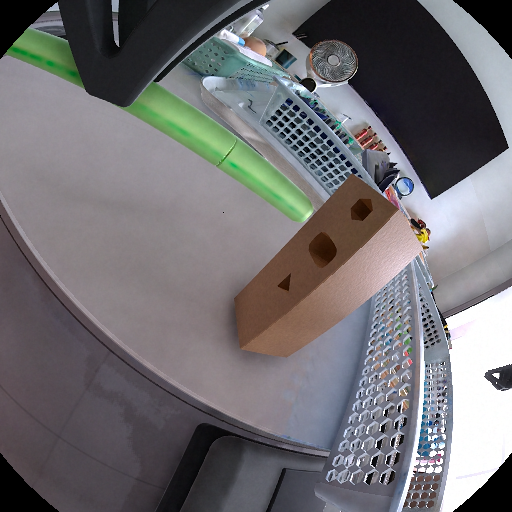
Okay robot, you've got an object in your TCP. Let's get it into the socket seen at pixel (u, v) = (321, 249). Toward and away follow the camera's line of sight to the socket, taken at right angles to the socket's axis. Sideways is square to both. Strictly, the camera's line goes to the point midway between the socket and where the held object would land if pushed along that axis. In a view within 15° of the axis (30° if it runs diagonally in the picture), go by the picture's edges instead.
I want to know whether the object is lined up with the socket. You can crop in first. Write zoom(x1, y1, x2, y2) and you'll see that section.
zoom(180, 40, 430, 290)
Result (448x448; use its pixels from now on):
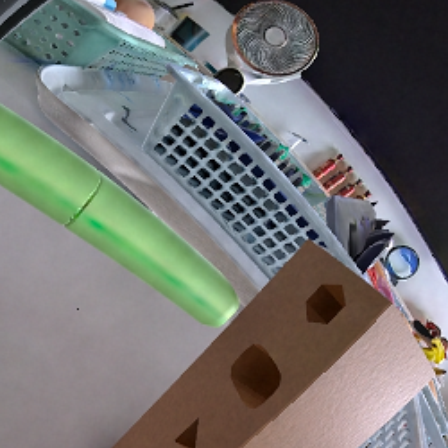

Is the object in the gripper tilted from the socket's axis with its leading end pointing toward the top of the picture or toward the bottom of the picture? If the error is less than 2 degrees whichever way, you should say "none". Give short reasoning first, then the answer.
Leading end at (220, 304)
50 mm back along its center line: (21, 155)
If it were straight, that would be at (12, 168)
The difference has a component of 14.4 px toward the top of the picture
At about 5.86 px/mm, that's 14.4 / 5.86 = 2.5 mm
Its rear end leans asin(2.5 / 50) = 3° that way, so its leading end points toward the bottom of the picture
Answer: Down

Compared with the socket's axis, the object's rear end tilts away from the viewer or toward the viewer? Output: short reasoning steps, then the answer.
If it were straight, the object would be seen about 57° from end-on
It's seen about 54° from end-on
Its rear end leans 57 - 54 = 3° toward the viewer, so its leading end points away from the viewer
Answer: Toward

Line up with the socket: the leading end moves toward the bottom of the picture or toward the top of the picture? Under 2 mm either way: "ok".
Down
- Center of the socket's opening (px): (254, 374)
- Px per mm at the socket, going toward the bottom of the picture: 4.0
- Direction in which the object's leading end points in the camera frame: [0.74, 0.41, 0.54]
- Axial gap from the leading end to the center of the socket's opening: 20.5 mm
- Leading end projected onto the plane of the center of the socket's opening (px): (276, 347)
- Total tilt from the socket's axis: 4 degrees
